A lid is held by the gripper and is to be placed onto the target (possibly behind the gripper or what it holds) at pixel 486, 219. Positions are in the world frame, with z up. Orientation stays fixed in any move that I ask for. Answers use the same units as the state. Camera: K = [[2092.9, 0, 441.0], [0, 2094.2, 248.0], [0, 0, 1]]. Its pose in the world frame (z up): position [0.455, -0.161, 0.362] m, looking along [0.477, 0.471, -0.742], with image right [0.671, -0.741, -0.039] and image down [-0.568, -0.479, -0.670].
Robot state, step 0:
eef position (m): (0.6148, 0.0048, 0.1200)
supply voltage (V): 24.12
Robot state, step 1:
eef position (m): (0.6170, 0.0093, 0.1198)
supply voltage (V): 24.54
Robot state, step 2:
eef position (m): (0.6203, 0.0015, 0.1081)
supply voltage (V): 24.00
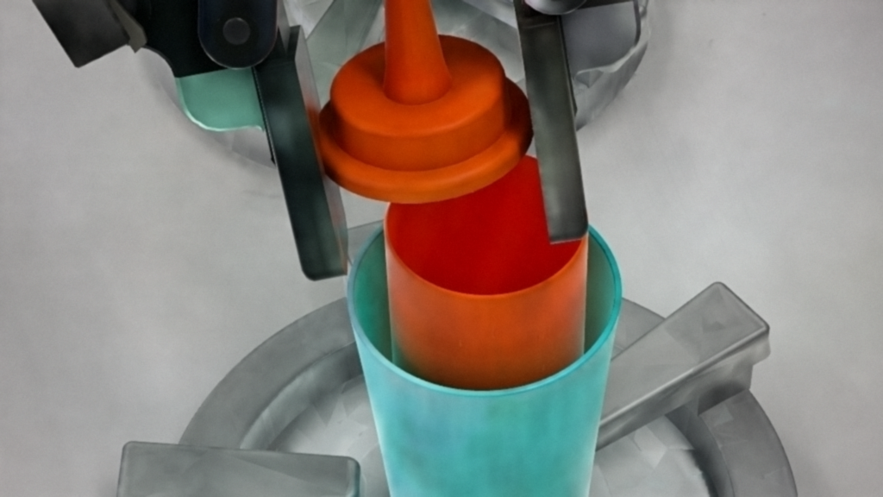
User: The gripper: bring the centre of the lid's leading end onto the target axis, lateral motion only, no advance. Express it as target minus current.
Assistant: (0.0094, -0.0043, 0.0000)
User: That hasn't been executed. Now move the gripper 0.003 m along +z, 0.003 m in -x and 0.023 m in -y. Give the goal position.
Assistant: (0.6173, -0.0215, 0.1111)
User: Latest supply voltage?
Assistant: 24.00 V
